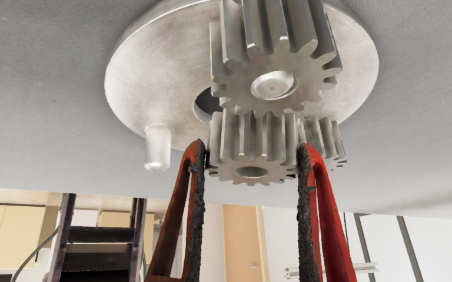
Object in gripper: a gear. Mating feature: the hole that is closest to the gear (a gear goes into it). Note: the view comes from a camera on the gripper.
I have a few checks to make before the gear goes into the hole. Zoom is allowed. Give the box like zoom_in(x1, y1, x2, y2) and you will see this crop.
zoom_in(150, 0, 340, 190)
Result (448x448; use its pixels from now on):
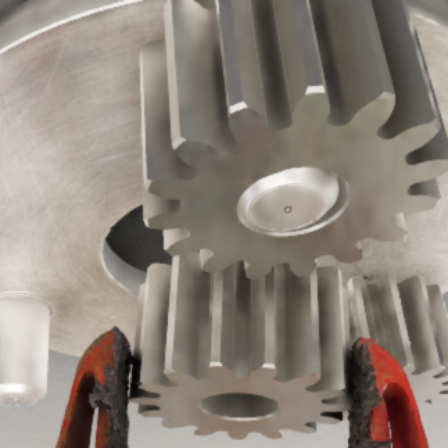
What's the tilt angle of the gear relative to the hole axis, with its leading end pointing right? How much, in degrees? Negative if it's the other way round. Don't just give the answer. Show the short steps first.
Leading end at [241, 293]
20 mm back along its center line: [240, 382]
If it were straight, that would be at [251, 383]
The difference has a component of 11.2 px left
At about 5.13 px/mm, that's 11.2 / 5.13 = 2.2 mm
Its rear end leans asin(2.2 / 20) = 6° that way, so its leading end points right
Final answer: +6
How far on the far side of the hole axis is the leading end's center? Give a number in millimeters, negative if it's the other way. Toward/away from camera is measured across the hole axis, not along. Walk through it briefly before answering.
Leading end at [241, 293], hole at [212, 255]
Gap along the axis ≈ 15.6 mm
Pushed straight in, it lands at [235, 231]
Its miss has a component of 22.0 px closer to the camera
Scale that way ≈ 2.4 px/mm
Offset = 22.0 / 2.4 = 9.2 mm
Final answer: -9.2
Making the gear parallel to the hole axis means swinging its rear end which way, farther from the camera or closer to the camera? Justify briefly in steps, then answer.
Leading end at [241, 293]
20 mm back along its center line: [240, 382]
If it were straight, that would be at [251, 383]
The difference has a component of 0.9 px closer to the camera
At about 1.76 px/mm, that's 0.9 / 1.76 = 0.5 mm
Its rear end leans asin(0.5 / 20) = 1° that way, so its leading end points farther from the camera
Final answer: Farther
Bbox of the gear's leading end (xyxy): [140, 235, 346, 336]
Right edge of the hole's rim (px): [322, 244]
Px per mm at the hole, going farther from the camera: 2.3
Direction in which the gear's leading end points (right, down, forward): [0.06, -0.90, 0.43]
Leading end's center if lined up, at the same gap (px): [217, 315]
